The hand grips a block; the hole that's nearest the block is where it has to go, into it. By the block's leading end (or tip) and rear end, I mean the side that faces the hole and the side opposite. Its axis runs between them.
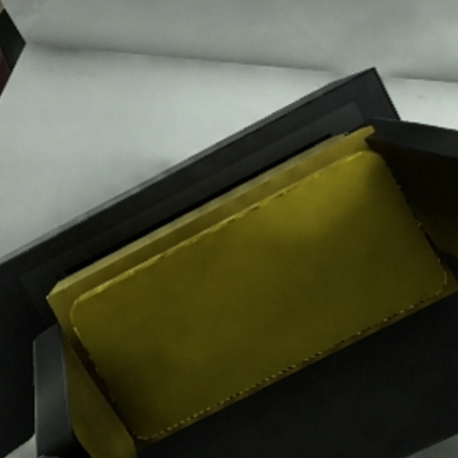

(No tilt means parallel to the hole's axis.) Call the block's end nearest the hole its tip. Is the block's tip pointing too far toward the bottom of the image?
Yes

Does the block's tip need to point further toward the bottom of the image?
No
